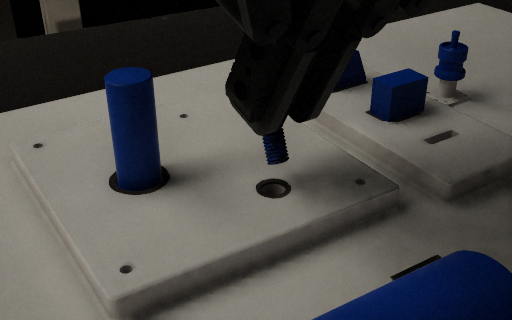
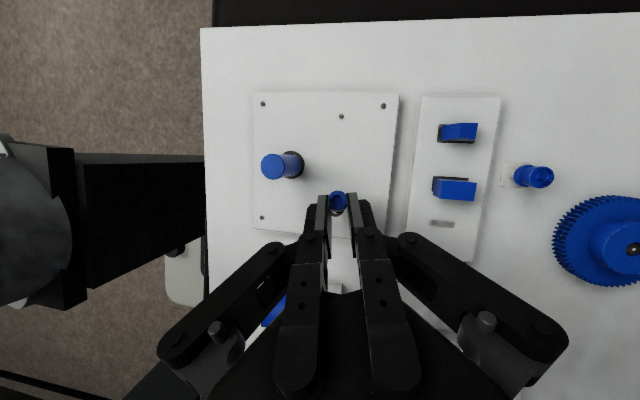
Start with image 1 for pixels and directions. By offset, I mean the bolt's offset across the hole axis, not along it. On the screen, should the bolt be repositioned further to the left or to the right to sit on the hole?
It should be repositioned further to the left.

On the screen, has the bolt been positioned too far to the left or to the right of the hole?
It has been positioned too far to the right.

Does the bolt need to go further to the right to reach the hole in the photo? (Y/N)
N

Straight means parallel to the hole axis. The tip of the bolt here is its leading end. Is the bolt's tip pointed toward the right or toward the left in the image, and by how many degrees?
Toward the right, 12°

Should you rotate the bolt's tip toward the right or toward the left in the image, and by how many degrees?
Toward the left, 12°

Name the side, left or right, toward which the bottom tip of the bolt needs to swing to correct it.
left

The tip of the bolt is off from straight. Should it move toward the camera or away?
away

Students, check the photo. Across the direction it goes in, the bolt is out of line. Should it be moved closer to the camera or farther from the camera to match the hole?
Closer
